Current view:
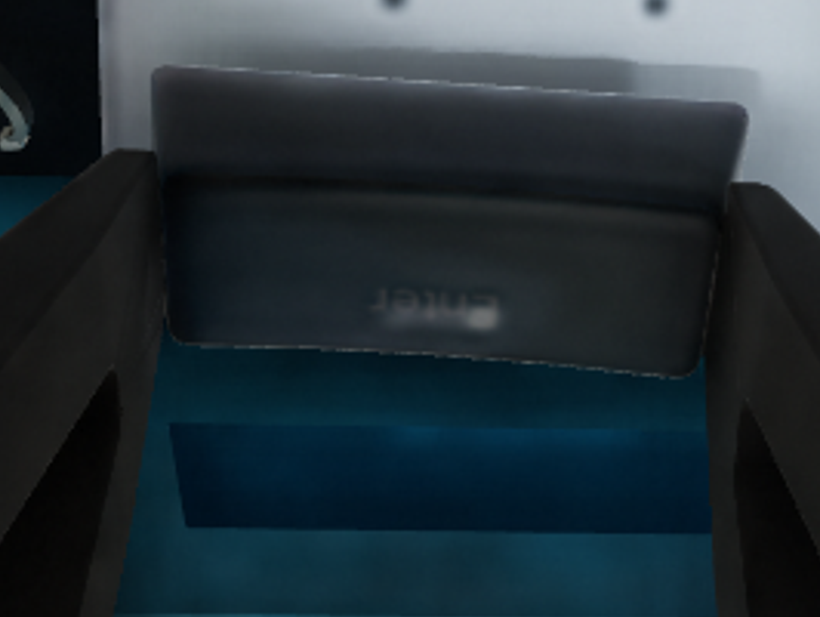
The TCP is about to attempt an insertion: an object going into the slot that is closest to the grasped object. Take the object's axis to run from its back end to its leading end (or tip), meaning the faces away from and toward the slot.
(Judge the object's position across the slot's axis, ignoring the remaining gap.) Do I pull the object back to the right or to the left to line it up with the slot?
right
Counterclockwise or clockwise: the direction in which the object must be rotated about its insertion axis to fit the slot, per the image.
counterclockwise
